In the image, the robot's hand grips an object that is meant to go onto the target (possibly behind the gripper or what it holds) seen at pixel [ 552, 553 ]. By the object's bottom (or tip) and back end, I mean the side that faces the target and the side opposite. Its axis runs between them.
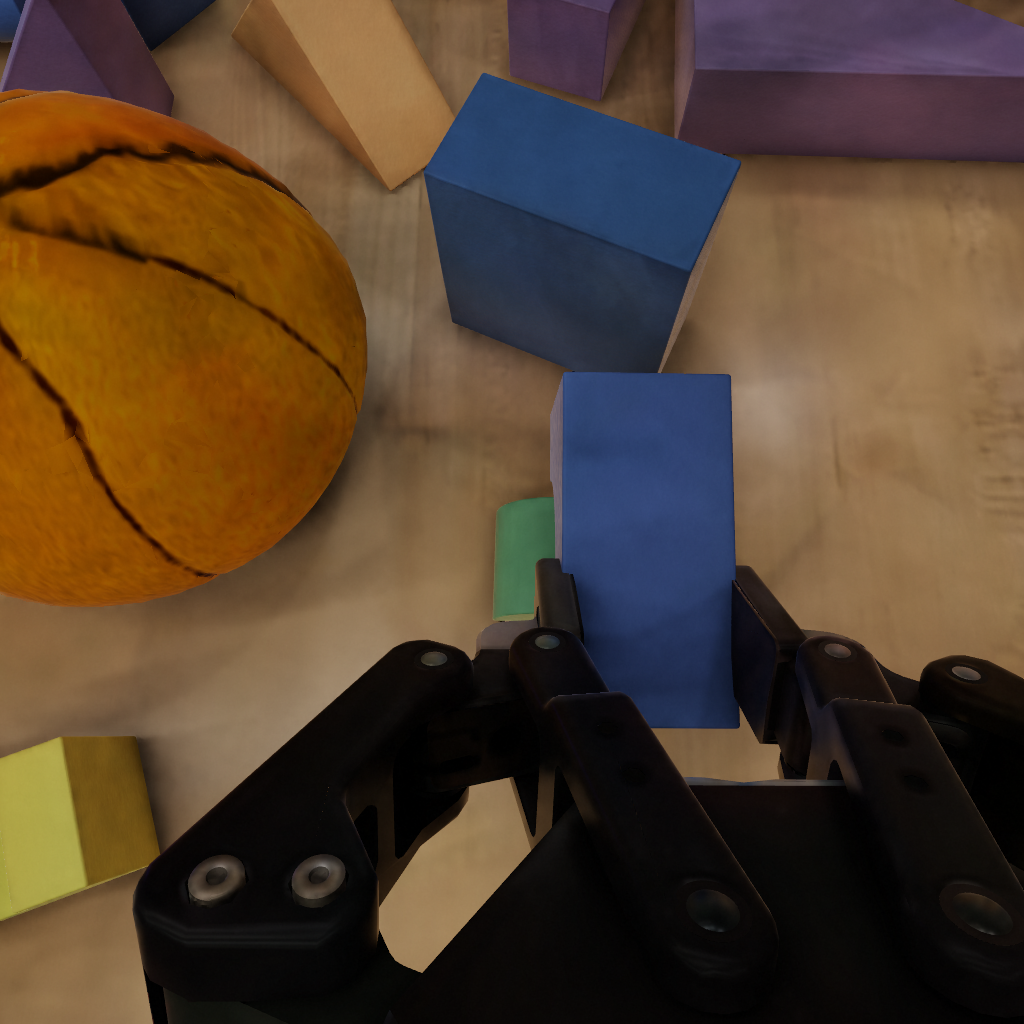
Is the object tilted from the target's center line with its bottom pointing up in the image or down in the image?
Up

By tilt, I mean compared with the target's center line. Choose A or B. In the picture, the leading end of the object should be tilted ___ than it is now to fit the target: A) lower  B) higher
A

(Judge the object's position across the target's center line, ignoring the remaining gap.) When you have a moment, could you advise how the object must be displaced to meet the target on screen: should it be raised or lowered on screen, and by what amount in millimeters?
Raised, 6.6 mm

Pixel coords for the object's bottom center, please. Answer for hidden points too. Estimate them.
x=619, y=554

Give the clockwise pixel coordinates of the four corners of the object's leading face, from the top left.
x=549, y=413, x=686, y=415, x=691, y=701, x=549, y=701

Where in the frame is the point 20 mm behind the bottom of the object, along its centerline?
x=634, y=550

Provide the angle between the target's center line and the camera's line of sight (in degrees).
13

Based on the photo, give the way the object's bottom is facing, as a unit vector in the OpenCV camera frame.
[-0.03, 0.11, 0.99]

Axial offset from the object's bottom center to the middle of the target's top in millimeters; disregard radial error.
Hard to tell from nearly end-on: probably 15 to 38 mm. A look from the side would help.

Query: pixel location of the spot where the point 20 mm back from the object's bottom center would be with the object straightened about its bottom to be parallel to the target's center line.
x=628, y=535

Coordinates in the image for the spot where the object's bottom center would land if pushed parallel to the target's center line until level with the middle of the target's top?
x=610, y=574
